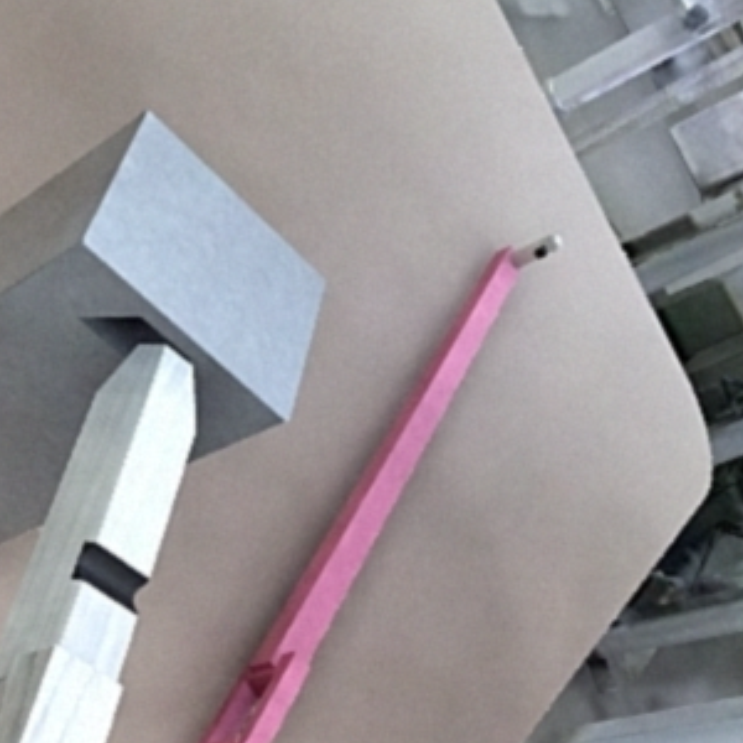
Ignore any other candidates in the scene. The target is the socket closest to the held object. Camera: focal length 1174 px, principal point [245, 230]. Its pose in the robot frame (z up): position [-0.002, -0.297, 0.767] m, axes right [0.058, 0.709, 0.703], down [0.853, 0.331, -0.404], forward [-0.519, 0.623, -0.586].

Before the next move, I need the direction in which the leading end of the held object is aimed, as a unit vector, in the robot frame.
[-0.93, 0.35, 0.04]
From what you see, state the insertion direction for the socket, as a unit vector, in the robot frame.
[-0.92, 0.40, 0.00]
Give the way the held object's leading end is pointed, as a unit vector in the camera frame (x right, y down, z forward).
[0.23, -0.70, 0.68]
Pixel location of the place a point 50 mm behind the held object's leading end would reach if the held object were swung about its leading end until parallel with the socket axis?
[63, 624]
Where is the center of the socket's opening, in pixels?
[134, 339]
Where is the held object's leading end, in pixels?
[166, 354]
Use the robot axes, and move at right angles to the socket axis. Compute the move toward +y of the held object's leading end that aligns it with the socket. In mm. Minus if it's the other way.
-3.9
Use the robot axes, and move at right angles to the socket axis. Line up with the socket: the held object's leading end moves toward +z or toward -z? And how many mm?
-z, 4.4 mm
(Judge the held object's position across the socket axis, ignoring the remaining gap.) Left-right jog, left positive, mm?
5.8 mm
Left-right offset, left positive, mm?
-5.8 mm
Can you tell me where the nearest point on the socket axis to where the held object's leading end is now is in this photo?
[131, 348]
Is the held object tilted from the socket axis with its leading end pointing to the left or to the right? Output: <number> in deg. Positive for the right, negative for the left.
-1
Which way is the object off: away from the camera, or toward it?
toward
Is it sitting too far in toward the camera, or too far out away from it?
Too far in toward the camera
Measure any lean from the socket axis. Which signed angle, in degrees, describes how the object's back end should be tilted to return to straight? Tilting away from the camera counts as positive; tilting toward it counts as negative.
-3°
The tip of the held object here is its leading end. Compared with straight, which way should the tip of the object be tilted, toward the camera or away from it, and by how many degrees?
Away from the camera, 3°
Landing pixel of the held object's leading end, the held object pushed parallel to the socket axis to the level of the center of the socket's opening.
[169, 345]
